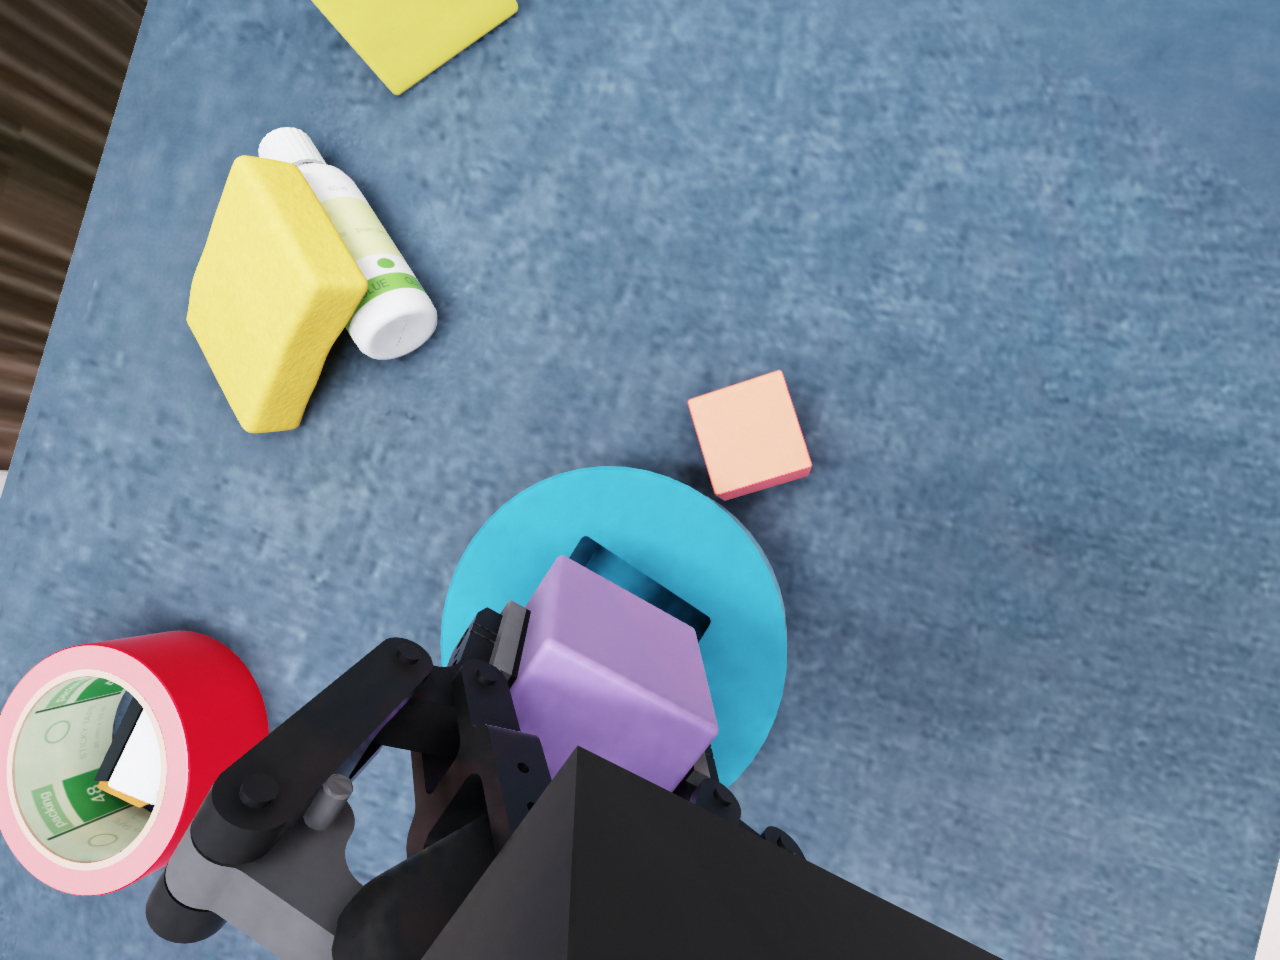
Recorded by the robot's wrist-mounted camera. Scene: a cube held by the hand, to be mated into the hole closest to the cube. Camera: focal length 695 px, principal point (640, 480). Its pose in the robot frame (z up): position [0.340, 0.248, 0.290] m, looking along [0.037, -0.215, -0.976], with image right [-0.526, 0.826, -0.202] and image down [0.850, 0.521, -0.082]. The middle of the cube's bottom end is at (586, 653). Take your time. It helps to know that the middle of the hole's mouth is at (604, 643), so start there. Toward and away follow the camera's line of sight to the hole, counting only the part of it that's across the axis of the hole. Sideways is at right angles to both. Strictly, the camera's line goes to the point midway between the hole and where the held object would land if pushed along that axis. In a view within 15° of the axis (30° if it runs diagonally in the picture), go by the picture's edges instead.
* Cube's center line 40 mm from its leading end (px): (581, 736)
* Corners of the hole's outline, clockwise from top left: (584, 533), (713, 619), (625, 758), (501, 666)
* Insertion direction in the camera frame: [0.20, 0.08, 0.98]
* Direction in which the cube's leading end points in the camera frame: [-0.05, -0.30, 0.95]
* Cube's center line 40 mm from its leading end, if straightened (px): (543, 678)
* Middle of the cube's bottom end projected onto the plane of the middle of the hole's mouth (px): (607, 641)
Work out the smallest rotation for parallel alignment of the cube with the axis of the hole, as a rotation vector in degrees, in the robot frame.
[24, -12, 0]
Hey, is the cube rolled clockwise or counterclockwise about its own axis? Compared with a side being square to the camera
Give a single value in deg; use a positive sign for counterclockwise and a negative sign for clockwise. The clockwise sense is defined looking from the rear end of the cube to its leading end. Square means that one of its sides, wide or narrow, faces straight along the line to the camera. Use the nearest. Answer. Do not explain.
-29
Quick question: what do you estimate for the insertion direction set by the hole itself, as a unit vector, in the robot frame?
[0.00, 0.00, -1.00]
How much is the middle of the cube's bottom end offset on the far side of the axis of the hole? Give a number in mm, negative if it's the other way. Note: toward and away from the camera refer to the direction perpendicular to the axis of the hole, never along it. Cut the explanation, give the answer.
-1
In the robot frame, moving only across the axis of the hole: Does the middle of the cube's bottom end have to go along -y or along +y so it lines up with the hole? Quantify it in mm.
0 mm
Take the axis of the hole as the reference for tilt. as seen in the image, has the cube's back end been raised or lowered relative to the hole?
it's been lowered.
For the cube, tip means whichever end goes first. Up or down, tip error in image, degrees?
Up 26°
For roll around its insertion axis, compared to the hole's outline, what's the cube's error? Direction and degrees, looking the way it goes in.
Clockwise 2°
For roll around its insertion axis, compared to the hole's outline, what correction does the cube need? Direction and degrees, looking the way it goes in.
Counterclockwise 2°
